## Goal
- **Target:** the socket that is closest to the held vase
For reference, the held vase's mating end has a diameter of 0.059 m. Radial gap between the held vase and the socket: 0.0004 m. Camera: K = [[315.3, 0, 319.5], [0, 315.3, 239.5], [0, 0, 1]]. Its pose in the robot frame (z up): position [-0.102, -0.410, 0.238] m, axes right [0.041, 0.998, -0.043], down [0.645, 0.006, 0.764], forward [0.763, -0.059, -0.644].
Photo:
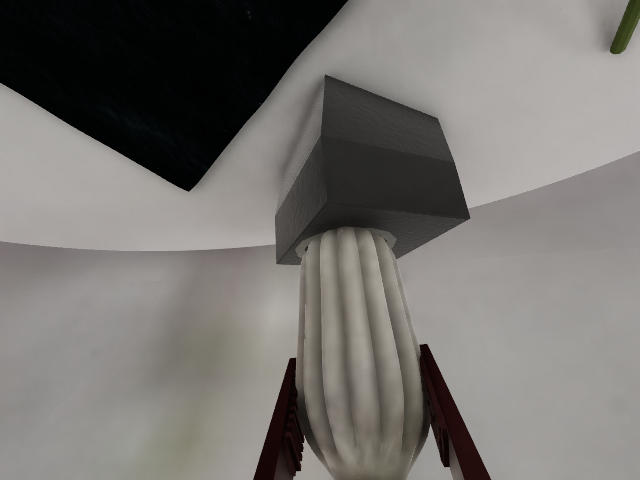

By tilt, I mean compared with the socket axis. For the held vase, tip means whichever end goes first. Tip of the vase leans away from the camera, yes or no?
Yes
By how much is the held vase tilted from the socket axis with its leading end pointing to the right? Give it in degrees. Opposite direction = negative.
0
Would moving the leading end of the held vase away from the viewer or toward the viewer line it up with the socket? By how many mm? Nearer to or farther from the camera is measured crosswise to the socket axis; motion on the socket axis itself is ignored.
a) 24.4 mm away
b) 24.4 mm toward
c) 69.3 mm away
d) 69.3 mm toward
a
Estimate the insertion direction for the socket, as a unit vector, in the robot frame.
[-0.32, -0.11, -0.94]
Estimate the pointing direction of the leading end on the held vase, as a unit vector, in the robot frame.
[0.00, -0.07, -1.00]
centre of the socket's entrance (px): (345, 248)
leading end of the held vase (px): (346, 249)
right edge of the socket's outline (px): (387, 243)
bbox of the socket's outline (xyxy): [304, 232, 386, 260]
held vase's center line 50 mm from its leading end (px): (353, 322)
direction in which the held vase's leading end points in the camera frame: [-0.03, -0.76, 0.64]
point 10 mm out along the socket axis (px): (347, 261)
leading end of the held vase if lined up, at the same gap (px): (346, 260)
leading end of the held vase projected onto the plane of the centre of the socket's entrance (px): (344, 235)
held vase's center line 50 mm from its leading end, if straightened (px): (355, 330)
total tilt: 19°
